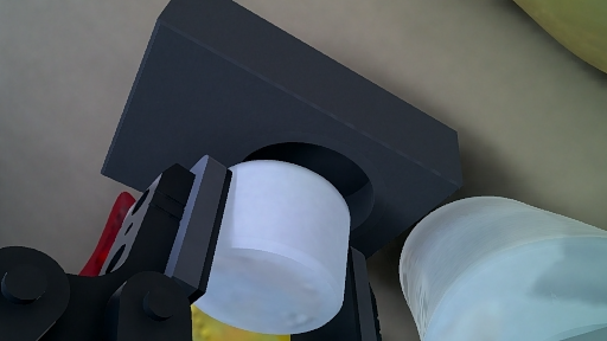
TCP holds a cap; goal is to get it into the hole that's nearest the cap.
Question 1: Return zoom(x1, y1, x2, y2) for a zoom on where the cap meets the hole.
zoom(140, 31, 450, 341)
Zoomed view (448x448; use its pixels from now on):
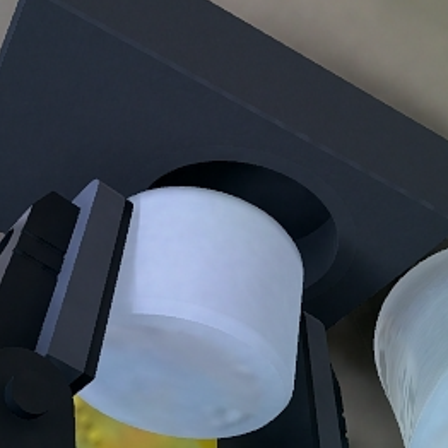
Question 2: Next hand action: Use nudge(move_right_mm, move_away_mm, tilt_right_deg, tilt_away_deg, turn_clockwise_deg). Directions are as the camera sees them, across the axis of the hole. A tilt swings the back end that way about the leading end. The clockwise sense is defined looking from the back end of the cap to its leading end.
nudge(5.6, 2.1, 0, 0, 0)
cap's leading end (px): (198, 259)
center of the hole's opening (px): (234, 237)
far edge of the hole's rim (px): (220, 297)
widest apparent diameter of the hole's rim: 205 px
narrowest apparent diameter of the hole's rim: 136 px
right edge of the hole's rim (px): (335, 259)
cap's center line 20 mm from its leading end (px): (176, 355)
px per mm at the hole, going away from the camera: 3.5
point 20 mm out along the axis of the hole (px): (217, 324)
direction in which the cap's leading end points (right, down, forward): [0.14, -0.70, 0.70]
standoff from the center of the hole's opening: 8.8 mm
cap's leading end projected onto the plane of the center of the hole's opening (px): (207, 224)
